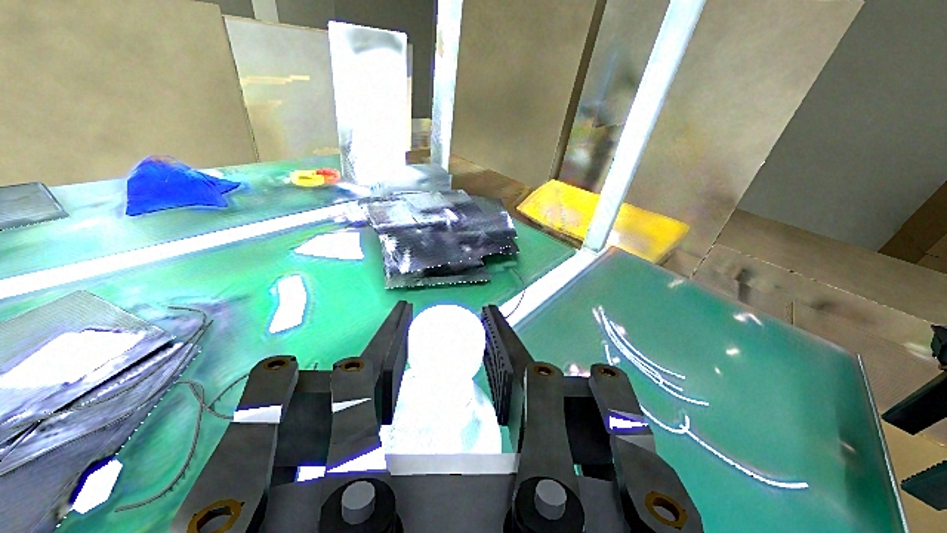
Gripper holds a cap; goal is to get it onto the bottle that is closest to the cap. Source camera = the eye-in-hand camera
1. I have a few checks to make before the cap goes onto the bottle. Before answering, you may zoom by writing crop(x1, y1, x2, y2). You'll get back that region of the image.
crop(380, 280, 550, 450)
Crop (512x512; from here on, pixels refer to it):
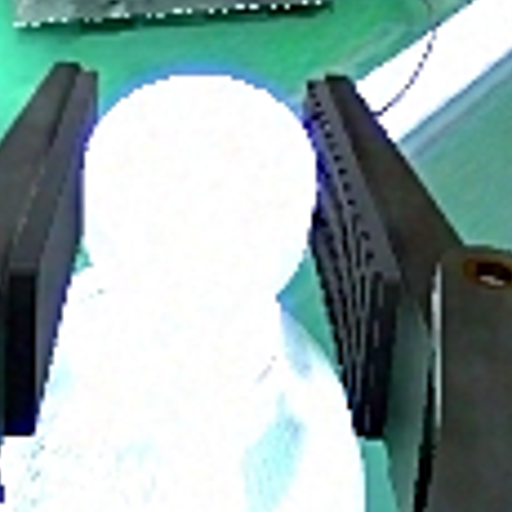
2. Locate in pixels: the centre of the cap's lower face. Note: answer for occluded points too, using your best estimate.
(196, 219)
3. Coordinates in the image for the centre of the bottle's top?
(197, 318)
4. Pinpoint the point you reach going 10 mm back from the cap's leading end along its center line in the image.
(200, 186)
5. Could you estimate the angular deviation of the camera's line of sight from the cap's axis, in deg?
30 degrees
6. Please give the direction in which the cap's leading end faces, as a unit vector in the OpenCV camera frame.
[-0.11, 0.70, 0.70]
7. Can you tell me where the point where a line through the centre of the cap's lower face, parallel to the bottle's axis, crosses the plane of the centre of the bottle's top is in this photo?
(185, 316)
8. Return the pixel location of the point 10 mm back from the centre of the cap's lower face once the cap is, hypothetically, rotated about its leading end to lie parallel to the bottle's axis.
(202, 176)
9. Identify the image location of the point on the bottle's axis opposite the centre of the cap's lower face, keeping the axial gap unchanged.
(210, 222)
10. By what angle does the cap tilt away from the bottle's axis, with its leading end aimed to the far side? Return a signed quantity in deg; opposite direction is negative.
11
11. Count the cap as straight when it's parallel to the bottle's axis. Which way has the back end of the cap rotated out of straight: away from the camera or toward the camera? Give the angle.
Toward the camera, 11°
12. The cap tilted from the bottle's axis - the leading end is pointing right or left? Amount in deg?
right, 1 degree
